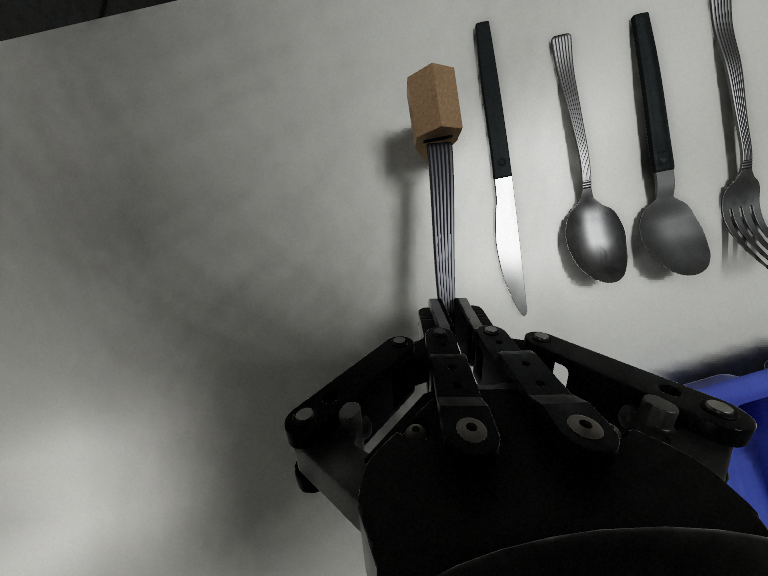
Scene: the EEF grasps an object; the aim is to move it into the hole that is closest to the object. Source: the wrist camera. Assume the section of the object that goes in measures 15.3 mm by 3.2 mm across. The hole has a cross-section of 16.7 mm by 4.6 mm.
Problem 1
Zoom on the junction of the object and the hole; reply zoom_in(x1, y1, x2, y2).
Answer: zoom_in(370, 90, 510, 230)
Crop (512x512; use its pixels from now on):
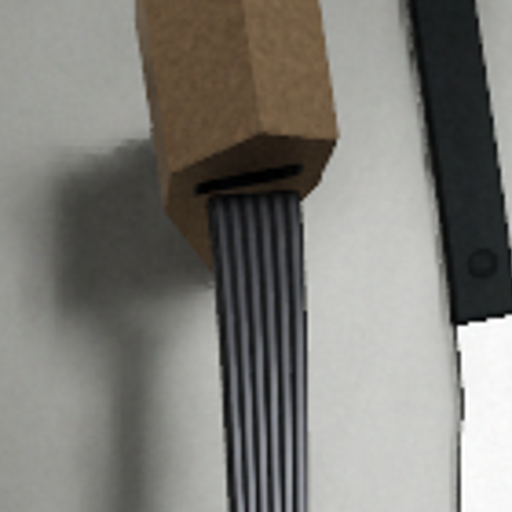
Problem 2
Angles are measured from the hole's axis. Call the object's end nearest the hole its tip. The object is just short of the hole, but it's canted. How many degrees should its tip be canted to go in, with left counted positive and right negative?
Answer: +6°
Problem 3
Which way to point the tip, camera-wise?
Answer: Toward the camera.
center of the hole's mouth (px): (247, 179)
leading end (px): (253, 192)
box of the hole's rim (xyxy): [197, 164, 299, 193]
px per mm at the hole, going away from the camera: 2.5
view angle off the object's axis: 60°
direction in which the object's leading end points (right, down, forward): [-0.03, -1.00, 0.06]
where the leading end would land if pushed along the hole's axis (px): (250, 177)
